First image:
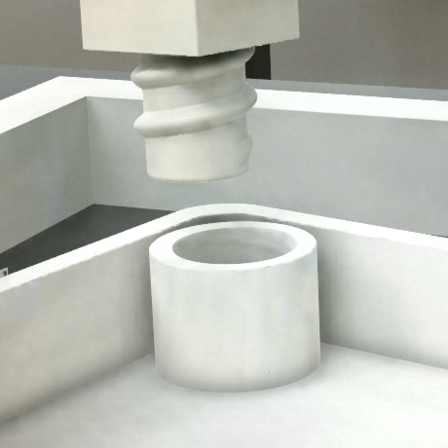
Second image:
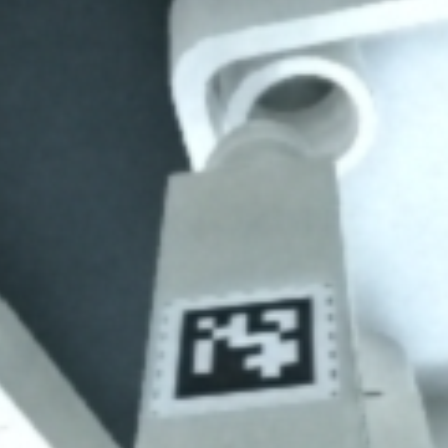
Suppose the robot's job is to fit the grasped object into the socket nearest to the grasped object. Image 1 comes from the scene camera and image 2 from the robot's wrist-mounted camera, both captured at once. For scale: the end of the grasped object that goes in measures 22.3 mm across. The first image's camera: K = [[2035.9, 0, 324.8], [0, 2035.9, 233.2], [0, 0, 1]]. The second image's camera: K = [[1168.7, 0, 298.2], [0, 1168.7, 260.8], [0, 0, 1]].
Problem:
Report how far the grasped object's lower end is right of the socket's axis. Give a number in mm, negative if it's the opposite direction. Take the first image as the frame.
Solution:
-6.2
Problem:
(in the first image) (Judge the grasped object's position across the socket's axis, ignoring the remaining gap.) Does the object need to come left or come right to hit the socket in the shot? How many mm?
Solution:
Right, 6.2 mm
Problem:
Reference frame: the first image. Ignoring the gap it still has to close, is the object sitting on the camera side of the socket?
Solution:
No
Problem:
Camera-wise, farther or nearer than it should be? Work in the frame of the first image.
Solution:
Farther
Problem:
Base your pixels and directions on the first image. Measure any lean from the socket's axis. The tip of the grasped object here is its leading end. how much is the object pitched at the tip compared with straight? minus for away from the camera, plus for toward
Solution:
+5°
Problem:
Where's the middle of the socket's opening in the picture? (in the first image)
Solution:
(234, 245)
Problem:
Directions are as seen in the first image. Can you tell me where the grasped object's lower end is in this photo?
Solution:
(199, 174)
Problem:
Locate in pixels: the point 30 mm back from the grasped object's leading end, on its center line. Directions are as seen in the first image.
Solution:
(190, 22)
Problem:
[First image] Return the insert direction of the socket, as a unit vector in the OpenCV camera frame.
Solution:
[0.03, 0.96, 0.29]
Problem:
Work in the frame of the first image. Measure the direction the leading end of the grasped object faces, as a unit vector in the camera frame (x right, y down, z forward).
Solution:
[0.04, 0.98, 0.21]
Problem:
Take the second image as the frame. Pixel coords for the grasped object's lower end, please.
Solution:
(263, 161)
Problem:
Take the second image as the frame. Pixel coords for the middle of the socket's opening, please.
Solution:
(303, 125)
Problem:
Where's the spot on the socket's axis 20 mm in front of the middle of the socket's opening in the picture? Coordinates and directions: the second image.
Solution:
(312, 178)
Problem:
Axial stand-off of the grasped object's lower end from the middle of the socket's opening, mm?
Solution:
12.6 mm
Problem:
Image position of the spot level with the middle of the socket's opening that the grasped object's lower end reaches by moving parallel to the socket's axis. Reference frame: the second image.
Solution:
(258, 128)
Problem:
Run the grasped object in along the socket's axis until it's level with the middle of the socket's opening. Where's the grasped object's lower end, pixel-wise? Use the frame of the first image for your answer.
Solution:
(202, 236)
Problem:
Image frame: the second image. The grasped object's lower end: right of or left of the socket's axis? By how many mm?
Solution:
left, 9.4 mm
